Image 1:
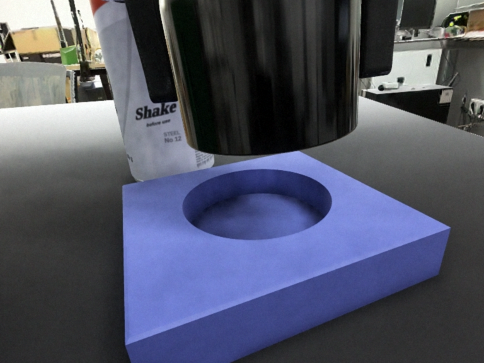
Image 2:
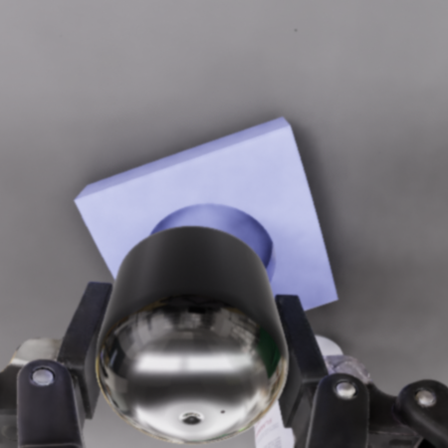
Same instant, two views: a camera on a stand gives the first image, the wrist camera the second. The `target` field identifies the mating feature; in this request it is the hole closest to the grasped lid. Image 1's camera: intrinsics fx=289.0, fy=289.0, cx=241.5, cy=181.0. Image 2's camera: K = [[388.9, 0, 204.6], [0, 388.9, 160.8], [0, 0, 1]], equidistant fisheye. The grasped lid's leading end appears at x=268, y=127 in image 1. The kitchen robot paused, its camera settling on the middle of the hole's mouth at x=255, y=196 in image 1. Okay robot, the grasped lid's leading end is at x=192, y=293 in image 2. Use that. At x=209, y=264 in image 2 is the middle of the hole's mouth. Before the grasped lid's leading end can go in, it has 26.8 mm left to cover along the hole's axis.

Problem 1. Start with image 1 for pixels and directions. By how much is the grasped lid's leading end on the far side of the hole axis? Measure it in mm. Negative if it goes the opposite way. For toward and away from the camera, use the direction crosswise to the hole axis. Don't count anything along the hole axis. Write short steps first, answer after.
Image 1: leading end at x=268, y=127, hole at x=255, y=196
Image 2: leading end at x=192, y=293, hole at x=209, y=264
Let g be the gap along the axis, d the offset away from image 1's camera, and s the offset to the right in image 1
s ≈ 5.5 mm
In image 1 it looks 21.8 mm out along the axis: 0.89 g + 0.46 d - 0.01 s = 21.8
In image 2 it looks 10.5 mm out along the axis: 0.53 g + 0.85 d - 0.03 s = 10.5
Solving: g = 26.7 mm, d = -4.1 mm
Answer: -4.1
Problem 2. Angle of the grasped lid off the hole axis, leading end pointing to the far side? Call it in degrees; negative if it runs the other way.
0
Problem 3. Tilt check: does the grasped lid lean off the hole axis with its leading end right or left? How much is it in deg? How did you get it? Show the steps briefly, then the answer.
Leading end at x=268, y=127
30 mm back along its center line: x=259, y=21
If it were straight, that would be at x=265, y=21
The difference has a component of 6.3 px left
At about 3.62 px/mm, that's 6.3 / 3.62 = 1.7 mm
Its rear end leans asin(1.7 / 30) = 3° that way, so its leading end points right
Answer: Right, 3 degrees
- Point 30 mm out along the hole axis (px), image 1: x=251, y=115
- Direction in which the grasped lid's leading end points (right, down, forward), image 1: [0.13, 0.90, 0.41]
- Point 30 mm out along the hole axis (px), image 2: x=207, y=309
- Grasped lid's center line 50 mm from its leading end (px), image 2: x=191, y=410
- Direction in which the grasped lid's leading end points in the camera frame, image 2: [-0.02, -0.29, 0.96]
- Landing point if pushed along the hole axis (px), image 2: x=196, y=254
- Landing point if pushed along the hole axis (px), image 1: x=271, y=201
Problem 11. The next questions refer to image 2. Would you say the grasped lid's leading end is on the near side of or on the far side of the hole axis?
Near side
